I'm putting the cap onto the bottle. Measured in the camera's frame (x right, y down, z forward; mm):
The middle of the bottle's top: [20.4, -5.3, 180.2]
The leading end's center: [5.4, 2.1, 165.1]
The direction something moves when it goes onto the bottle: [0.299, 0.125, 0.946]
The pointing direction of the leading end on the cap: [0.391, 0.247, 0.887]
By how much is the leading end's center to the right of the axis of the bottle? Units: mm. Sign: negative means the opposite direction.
-10
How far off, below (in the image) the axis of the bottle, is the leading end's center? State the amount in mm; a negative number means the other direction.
9
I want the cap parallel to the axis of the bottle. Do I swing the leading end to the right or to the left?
left
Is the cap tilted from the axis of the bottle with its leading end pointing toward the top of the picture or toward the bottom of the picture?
down
